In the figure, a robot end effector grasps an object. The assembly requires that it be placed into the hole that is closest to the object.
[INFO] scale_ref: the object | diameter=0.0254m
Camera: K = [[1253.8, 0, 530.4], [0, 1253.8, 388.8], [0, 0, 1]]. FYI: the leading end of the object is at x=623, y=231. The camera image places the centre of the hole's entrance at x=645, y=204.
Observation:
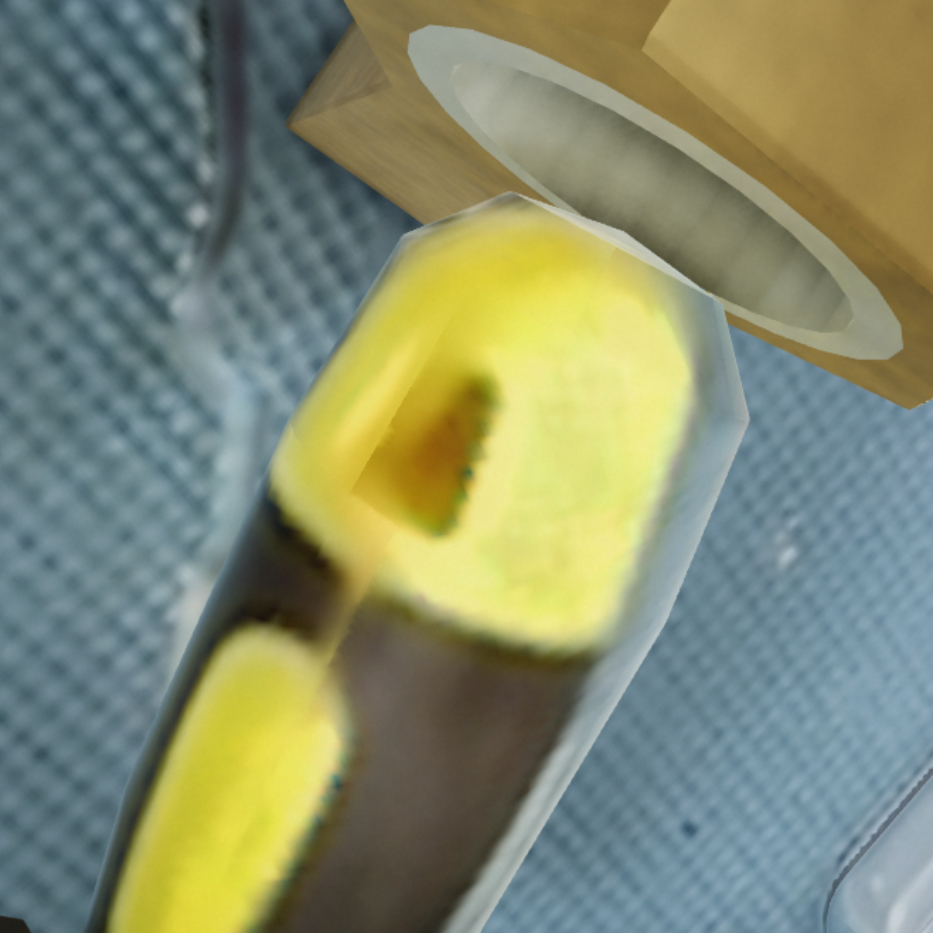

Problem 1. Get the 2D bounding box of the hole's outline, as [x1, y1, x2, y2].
[449, 60, 854, 332]
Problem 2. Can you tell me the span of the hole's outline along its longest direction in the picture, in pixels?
475 px
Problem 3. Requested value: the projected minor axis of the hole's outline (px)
109 px
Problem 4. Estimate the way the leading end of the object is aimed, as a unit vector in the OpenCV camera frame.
[0.45, -0.88, -0.15]
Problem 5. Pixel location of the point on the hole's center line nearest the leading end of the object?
x=626, y=234
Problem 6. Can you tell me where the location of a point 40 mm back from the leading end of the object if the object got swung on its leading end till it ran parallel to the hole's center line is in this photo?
x=232, y=834
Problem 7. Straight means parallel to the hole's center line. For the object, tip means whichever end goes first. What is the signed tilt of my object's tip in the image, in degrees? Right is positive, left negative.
-6°
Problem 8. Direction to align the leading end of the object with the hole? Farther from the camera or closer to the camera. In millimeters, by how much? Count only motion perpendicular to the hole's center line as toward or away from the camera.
0 mm
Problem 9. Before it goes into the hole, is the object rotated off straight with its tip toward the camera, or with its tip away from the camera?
It's rotated with its tip toward the camera.
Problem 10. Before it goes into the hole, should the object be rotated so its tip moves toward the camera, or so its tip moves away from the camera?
It should be rotated so its tip moves away from the camera.
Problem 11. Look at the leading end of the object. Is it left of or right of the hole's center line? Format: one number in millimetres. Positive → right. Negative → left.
0
